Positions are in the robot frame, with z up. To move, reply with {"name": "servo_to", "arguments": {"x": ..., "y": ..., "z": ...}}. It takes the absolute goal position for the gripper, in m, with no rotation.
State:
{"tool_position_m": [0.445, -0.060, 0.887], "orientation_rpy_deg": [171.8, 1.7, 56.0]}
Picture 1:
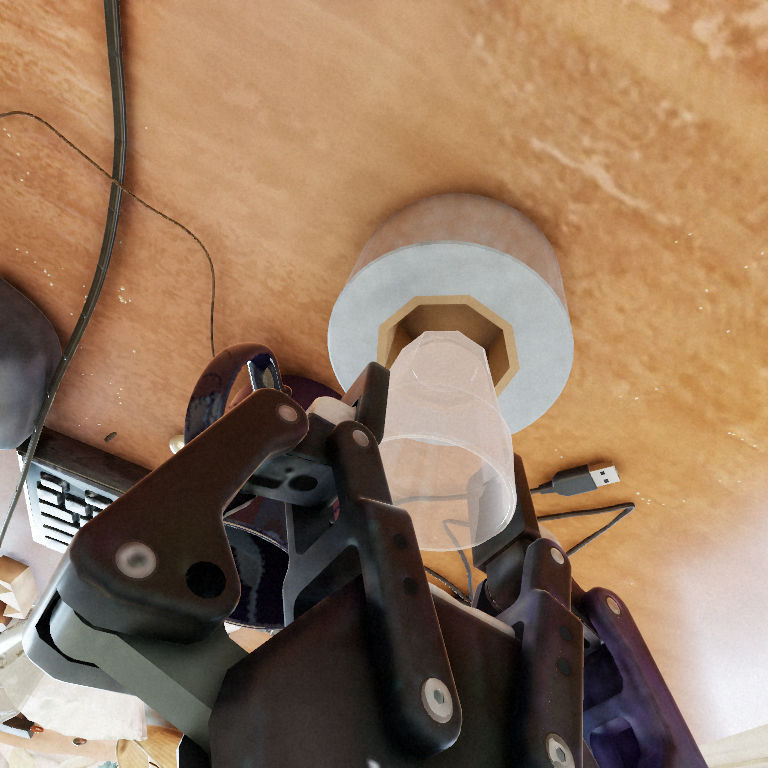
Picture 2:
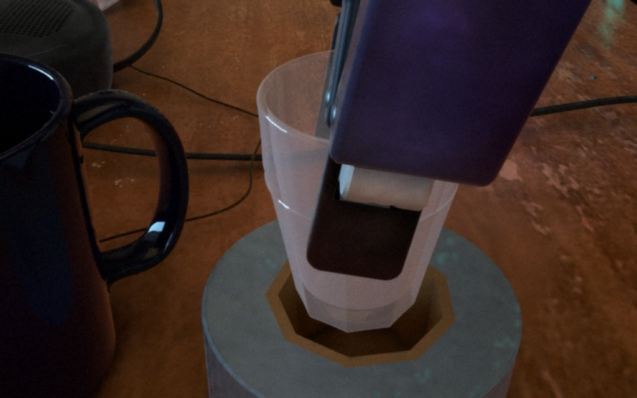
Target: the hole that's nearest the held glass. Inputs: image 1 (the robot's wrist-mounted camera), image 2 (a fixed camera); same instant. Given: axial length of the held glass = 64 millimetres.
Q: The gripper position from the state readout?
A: [0.445, -0.060, 0.887]
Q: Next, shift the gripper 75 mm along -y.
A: {"name": "servo_to", "arguments": {"x": 0.445, "y": -0.135, "z": 0.887}}
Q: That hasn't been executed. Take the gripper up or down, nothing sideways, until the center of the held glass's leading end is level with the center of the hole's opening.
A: {"name": "servo_to", "arguments": {"x": 0.445, "y": -0.060, "z": 0.884}}
